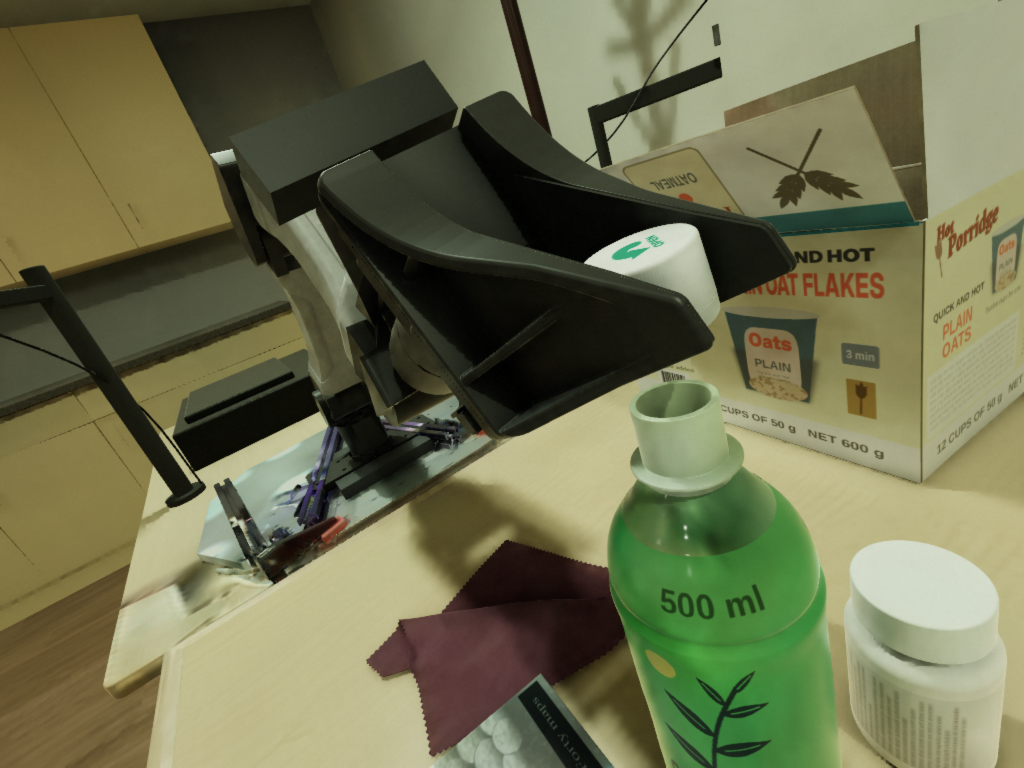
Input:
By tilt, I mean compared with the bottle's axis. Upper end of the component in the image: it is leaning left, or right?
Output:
left

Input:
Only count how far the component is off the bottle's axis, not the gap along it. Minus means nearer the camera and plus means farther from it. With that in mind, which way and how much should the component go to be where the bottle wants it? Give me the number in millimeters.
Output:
+4.5 mm

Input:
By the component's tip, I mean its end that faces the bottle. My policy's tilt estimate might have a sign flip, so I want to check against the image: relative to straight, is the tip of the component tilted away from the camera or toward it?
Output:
The tip is tilted away from the camera.

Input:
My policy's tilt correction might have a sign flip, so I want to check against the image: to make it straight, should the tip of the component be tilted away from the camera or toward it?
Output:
The tip should be tilted toward the camera.
